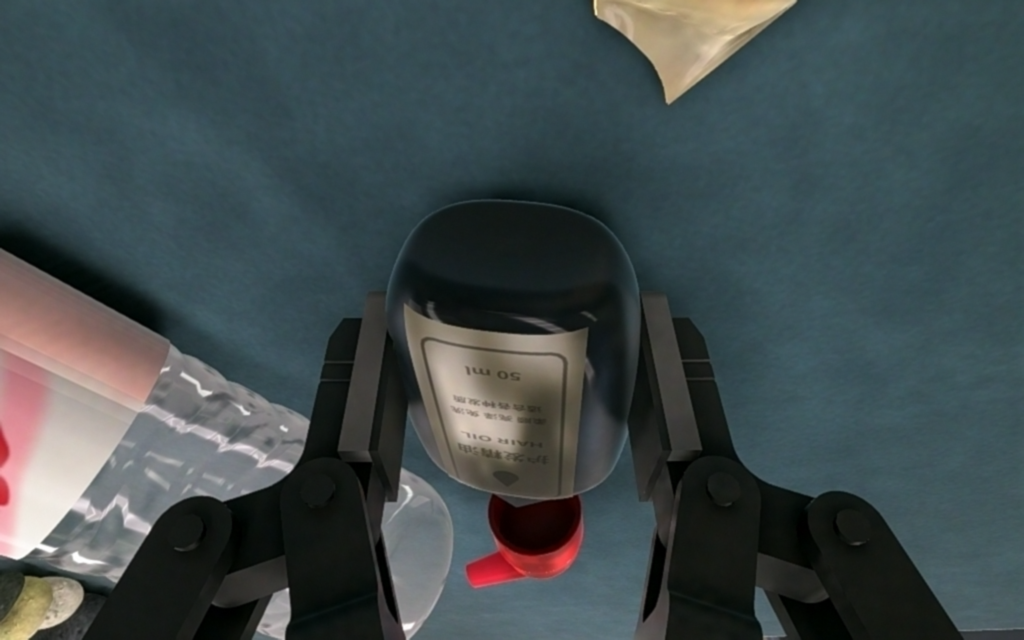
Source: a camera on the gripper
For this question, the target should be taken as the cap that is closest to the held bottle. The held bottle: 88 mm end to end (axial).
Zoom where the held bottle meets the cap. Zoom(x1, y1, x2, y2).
zoom(290, 220, 710, 640)
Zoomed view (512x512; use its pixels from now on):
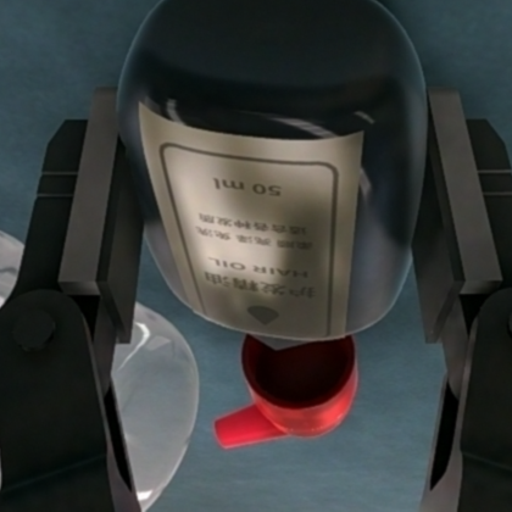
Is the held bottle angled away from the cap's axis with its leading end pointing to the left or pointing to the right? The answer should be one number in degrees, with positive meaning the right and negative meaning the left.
-4
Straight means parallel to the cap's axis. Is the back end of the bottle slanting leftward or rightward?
It slants rightward.
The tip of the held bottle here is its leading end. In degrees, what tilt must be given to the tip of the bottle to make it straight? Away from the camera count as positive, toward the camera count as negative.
-5°
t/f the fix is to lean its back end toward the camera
false
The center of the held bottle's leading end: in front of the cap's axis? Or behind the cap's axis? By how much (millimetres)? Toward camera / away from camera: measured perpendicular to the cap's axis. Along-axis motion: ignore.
1.6 mm in front
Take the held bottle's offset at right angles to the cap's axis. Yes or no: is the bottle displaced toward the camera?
Yes
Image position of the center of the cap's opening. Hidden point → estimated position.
(297, 351)
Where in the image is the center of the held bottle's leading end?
(285, 296)
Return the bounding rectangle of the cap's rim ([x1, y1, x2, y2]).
[247, 306, 347, 401]
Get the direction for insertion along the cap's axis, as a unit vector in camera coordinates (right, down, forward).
[0.12, 0.66, 0.74]
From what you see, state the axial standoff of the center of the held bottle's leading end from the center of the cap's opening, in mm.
34.6
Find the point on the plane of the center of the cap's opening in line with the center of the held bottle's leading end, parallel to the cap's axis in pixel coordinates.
(298, 357)
